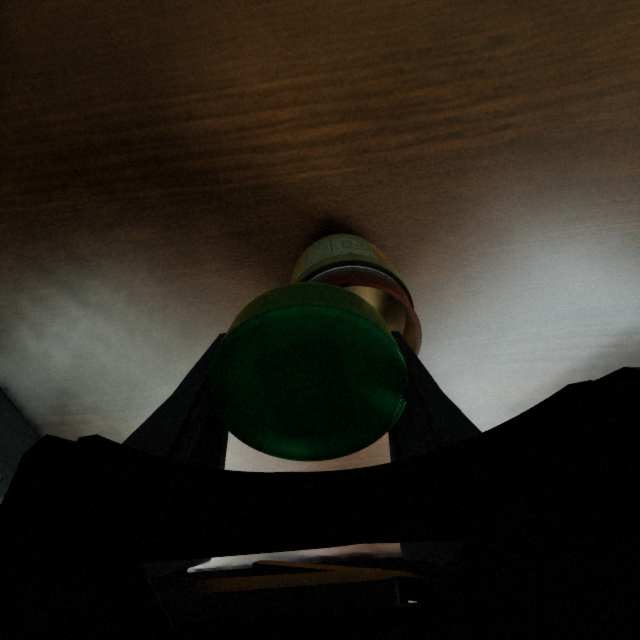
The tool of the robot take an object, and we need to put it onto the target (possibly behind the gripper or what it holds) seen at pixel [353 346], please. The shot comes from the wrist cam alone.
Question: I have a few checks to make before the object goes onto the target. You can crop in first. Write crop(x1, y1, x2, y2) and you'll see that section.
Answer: crop(120, 200, 470, 550)
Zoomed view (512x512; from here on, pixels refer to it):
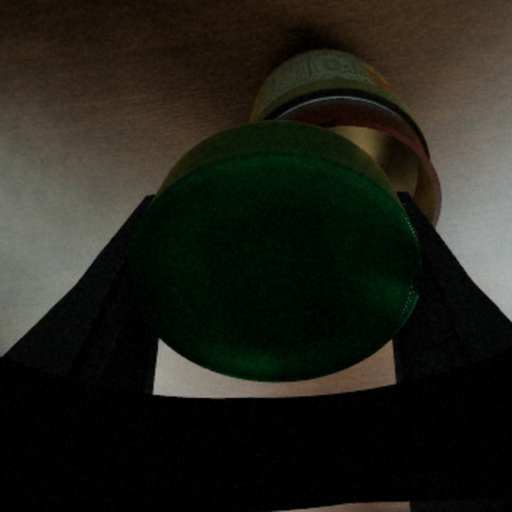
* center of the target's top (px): (340, 213)
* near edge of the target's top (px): (338, 119)
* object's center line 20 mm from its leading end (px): (276, 287)
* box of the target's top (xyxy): [240, 119, 442, 287]
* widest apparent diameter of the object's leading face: 247 px
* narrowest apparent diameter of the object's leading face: 203 px
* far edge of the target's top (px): (343, 288)
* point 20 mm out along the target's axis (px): (349, 258)
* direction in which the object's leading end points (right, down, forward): [-0.01, -0.46, 0.89]
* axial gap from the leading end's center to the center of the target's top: 11.1 mm
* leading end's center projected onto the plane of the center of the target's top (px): (279, 212)
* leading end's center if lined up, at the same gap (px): (345, 236)

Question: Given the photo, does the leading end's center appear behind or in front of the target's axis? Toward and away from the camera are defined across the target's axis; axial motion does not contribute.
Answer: in front

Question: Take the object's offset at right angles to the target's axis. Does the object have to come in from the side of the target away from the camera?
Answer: No

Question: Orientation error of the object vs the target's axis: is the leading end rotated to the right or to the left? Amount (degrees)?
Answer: left, 1°

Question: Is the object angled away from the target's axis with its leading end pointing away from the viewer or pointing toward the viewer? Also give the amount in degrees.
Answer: away, 1°
